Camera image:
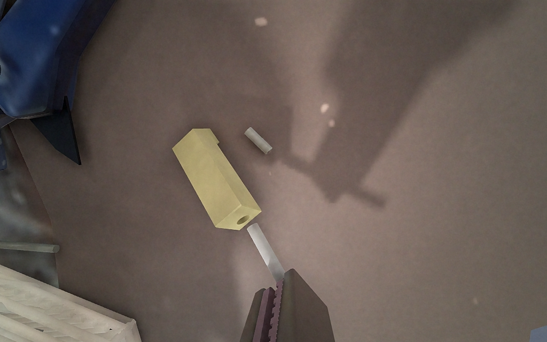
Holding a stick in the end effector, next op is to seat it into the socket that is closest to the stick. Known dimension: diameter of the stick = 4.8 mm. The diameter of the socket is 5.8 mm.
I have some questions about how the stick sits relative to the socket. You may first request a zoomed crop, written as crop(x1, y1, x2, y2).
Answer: crop(220, 190, 320, 290)
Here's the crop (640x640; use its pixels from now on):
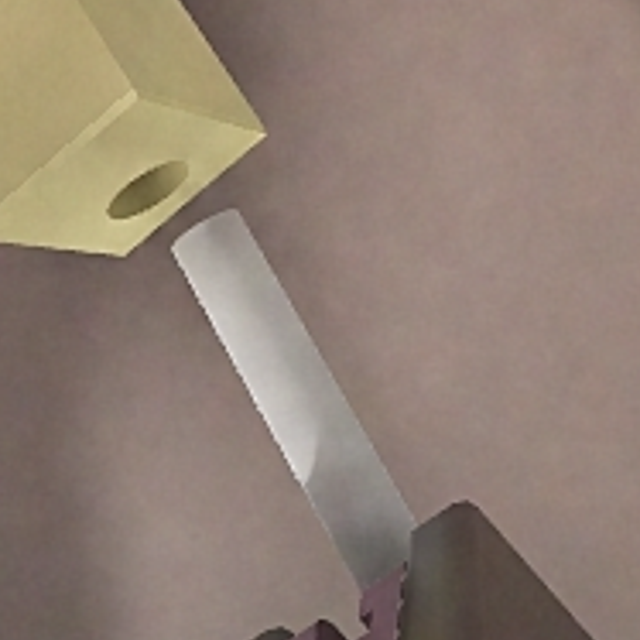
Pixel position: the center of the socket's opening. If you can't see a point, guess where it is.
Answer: (148, 190)
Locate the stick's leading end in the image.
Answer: (205, 230)
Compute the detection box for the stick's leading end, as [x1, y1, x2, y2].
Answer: [171, 209, 237, 251]
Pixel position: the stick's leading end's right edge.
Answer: (237, 210)
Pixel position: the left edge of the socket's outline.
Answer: (108, 216)
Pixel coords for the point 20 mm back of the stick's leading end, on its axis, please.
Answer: (367, 520)
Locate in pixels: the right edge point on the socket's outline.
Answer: (188, 164)
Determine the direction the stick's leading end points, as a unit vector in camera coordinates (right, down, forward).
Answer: [-0.51, -0.78, 0.36]
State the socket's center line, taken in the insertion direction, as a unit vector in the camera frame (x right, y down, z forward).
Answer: [-0.55, -0.71, 0.44]
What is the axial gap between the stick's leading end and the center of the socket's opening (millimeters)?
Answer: 2.5 mm
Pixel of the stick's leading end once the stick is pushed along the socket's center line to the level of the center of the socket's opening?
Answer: (184, 198)
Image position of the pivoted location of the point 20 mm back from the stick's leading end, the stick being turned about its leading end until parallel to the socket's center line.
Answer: (379, 507)
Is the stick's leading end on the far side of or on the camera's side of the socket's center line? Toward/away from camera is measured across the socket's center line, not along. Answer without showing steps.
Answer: Far side
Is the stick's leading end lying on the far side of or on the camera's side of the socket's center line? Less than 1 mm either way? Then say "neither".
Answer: Far side
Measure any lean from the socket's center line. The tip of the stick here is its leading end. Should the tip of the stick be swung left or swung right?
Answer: It should be swung left.
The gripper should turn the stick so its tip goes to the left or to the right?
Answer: So the tip goes to the left.
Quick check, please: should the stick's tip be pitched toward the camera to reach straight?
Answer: No
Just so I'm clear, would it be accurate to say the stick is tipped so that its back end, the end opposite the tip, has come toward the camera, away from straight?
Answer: No
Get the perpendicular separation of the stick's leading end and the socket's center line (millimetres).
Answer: 4.9 mm
